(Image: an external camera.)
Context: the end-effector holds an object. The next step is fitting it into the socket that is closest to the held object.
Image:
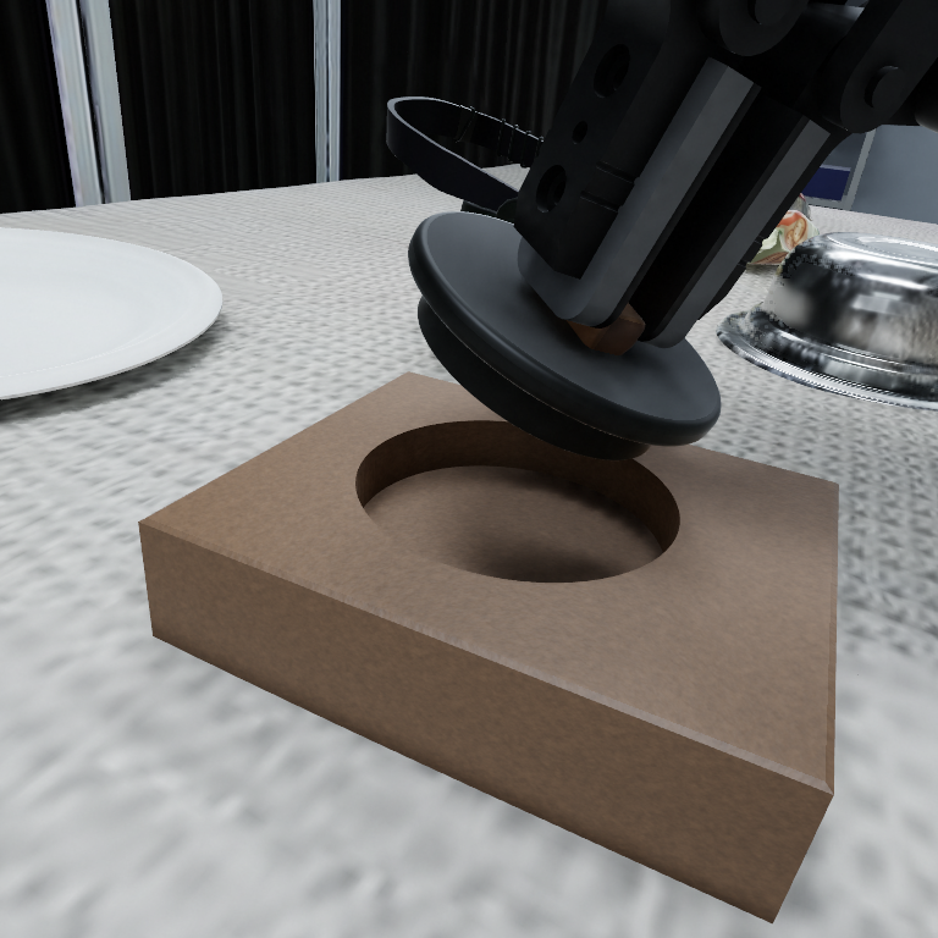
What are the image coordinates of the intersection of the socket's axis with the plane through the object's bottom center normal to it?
(534, 371)
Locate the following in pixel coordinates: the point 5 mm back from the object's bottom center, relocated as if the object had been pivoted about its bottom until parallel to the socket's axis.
(543, 339)
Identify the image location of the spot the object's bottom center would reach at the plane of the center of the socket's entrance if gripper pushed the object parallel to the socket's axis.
(522, 480)
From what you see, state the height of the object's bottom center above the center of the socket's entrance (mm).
23.1 mm
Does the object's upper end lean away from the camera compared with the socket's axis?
no
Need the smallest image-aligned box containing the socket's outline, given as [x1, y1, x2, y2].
[355, 420, 678, 583]
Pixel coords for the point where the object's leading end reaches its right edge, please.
(652, 429)
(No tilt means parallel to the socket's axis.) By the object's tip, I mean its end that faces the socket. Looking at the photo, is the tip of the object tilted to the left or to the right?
To the left.
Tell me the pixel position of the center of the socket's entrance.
(517, 486)
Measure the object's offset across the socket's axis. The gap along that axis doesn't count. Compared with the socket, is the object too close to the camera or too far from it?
Too far
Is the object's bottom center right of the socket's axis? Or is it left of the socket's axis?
right
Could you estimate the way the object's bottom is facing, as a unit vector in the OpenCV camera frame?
[-0.46, 0.70, 0.54]
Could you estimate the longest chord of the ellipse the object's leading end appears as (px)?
272 px
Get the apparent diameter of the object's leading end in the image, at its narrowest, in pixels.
111 px
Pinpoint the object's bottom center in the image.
(539, 366)
